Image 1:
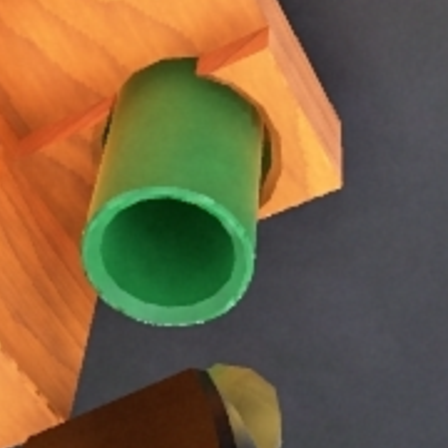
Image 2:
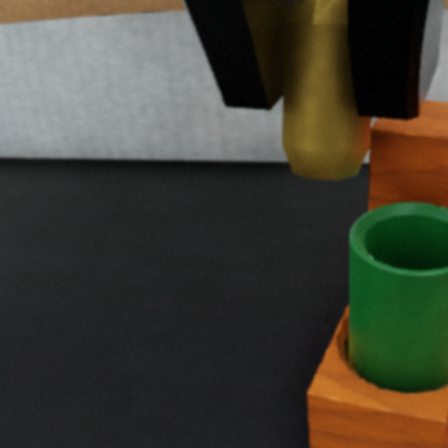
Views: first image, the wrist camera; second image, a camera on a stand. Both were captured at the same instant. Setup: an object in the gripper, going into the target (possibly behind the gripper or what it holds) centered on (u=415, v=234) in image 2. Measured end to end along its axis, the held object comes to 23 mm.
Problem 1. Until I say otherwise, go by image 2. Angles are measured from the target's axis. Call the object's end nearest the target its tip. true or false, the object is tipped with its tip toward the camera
true
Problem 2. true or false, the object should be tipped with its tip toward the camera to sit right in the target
false
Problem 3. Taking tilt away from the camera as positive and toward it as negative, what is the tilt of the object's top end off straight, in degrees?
+12.6°
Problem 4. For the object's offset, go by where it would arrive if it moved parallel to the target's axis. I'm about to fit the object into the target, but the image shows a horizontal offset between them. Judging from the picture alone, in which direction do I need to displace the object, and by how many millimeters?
Right, 12.3 mm.
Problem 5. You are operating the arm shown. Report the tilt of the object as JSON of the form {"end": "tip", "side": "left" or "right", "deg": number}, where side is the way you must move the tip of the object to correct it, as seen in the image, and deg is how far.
{"end": "tip", "side": "right", "deg": 2.0}
